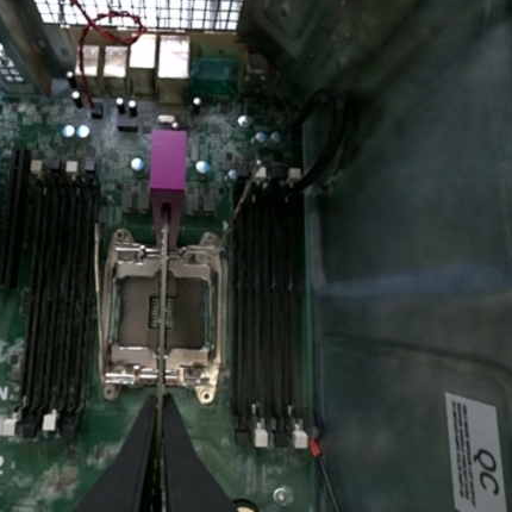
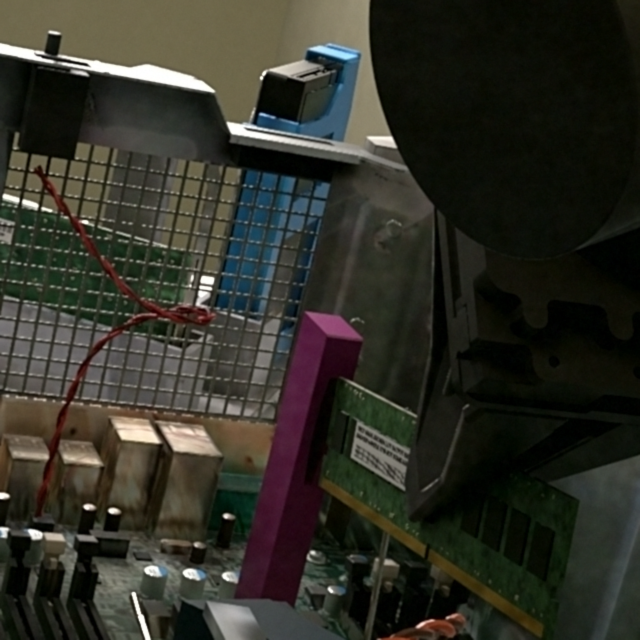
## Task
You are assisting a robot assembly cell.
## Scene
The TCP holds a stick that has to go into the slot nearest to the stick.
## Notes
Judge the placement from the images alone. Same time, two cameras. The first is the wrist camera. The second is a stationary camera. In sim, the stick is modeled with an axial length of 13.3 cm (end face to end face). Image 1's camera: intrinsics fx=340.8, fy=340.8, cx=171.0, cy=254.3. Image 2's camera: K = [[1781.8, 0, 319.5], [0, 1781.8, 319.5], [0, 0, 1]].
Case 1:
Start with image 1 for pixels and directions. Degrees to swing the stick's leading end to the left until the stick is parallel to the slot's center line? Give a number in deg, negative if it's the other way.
0
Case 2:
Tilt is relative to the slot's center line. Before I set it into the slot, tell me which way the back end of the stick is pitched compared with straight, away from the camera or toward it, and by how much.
Toward the camera by 10°
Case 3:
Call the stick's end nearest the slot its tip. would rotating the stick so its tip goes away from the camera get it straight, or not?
no
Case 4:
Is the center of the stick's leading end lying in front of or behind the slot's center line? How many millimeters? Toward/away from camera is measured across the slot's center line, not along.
3 mm in front
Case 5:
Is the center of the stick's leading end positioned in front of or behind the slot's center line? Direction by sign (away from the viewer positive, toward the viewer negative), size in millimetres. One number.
-3
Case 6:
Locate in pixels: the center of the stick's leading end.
[165, 228]
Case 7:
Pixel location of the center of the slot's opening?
[166, 215]
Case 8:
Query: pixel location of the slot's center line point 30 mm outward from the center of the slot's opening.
[163, 290]
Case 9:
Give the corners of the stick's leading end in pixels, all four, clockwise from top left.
[163, 210], [167, 210], [167, 242], [164, 242]
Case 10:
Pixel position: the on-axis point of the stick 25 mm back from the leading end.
[163, 291]
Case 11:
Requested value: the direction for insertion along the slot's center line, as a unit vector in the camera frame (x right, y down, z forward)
[0.04, -0.99, 0.16]
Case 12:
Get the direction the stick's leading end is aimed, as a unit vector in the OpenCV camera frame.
[0.02, -0.95, 0.32]
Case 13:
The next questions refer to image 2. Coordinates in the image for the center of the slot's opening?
[321, 431]
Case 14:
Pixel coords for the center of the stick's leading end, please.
[330, 431]
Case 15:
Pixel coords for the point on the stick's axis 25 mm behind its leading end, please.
[364, 452]
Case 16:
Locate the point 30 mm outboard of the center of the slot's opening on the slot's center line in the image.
[356, 474]
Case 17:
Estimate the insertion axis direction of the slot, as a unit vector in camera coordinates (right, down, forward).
[-0.32, -0.32, 0.89]
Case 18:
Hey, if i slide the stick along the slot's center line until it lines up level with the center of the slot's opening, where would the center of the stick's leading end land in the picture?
[323, 423]
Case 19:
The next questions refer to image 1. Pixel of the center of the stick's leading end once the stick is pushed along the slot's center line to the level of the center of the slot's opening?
[166, 213]
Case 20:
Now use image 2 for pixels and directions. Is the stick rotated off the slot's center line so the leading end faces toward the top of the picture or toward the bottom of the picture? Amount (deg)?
9° down
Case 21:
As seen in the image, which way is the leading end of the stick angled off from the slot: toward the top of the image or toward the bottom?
bottom
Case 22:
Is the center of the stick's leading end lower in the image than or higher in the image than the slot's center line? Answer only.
higher
